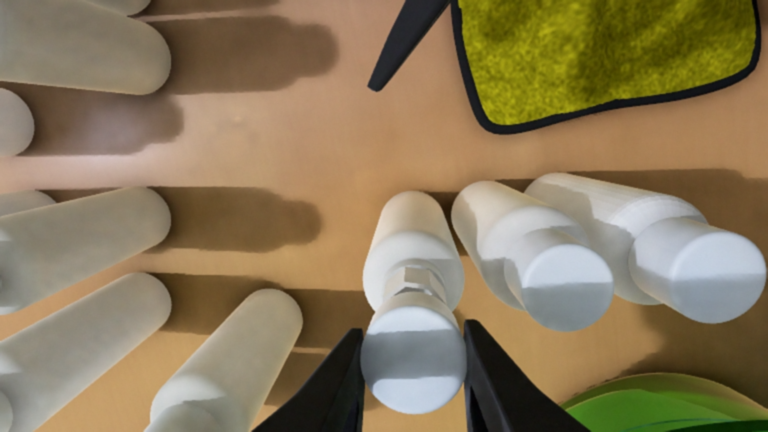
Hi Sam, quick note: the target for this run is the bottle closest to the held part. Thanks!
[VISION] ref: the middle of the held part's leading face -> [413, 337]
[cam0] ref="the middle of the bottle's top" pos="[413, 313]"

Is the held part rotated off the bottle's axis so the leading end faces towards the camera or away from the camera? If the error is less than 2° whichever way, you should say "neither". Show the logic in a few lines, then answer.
Leading end at [413, 337]
20 mm back along its center line: [413, 357]
If it were straight, that would be at [414, 376]
The difference has a component of 17.8 px towards the camera
At about 3.94 px/mm, that's 17.8 / 3.94 = 4.5 mm
Its back end leans asin(4.5 / 20) = 13° that way, so its leading end points away from the camera
Answer: away
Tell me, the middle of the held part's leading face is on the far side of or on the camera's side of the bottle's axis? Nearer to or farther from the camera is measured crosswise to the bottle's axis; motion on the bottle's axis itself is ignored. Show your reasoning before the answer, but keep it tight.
Leading end at [413, 337], bottle at [413, 313]
Gap along the axis ≈ 8.8 mm
Pushed straight on, it lands at [413, 323]
Its miss has a component of 9.7 px away from the camera
Scale that way ≈ 3.19 px/mm
Offset = 9.7 / 3.19 = 3.0 mm
Answer: far side
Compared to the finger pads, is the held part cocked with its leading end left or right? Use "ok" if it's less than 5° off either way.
ok
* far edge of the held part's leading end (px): [414, 383]
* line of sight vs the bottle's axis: 23°
